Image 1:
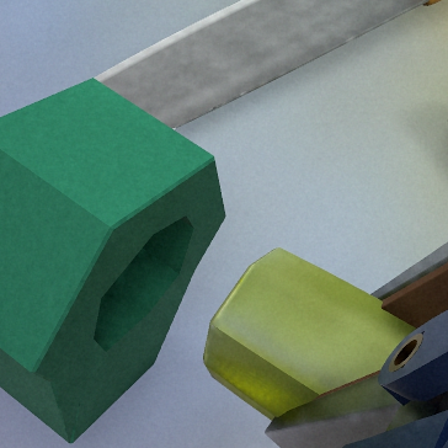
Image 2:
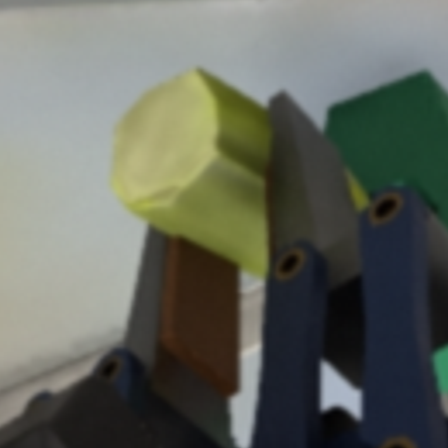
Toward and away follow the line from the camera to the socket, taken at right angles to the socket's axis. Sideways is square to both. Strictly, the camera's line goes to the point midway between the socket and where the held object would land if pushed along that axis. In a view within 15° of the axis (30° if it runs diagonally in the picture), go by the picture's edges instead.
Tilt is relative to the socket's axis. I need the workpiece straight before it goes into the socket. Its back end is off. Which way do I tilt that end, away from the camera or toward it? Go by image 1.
Away from the camera.
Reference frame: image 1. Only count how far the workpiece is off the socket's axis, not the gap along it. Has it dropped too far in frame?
No
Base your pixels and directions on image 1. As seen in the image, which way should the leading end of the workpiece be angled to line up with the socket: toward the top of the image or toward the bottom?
top
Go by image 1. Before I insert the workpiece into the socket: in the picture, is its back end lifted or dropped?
Lifted
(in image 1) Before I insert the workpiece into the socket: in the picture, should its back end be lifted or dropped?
Dropped
